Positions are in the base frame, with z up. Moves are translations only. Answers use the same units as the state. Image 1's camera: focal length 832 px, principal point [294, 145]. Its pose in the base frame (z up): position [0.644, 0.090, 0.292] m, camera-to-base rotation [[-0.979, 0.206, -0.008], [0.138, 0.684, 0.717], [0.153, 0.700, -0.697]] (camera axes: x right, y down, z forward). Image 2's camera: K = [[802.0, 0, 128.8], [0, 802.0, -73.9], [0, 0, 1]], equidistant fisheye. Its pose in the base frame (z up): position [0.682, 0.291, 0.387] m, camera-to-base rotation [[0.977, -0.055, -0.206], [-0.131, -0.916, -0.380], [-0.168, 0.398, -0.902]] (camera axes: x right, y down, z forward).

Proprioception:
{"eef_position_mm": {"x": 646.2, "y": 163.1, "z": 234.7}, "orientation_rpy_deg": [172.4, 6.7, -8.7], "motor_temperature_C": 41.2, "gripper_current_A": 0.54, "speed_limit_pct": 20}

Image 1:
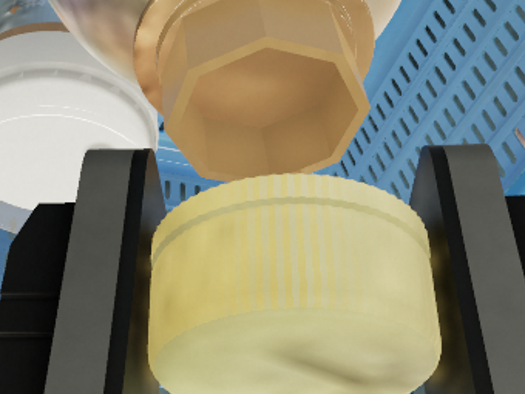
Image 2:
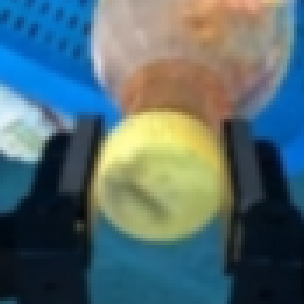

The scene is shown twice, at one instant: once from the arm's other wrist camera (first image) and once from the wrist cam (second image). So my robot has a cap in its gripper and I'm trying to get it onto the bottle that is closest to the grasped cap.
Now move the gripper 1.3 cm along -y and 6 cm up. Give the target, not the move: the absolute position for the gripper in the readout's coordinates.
{"x": 646.2, "y": 150.1, "z": 294.7}

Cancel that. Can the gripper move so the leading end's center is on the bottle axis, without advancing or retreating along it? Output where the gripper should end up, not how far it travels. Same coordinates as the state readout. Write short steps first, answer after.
Now at {"x": 646.2, "y": 163.1, "z": 234.7}
Move by {"x": -0.7, "y": -4.5, "z": 0.0}
x: 646.2 - 0.7 = 645.5
y: 163.1 - 4.5 = 158.6
z: 234.7 + 0.0 = 234.7
So: {"x": 645.5, "y": 158.6, "z": 234.7}
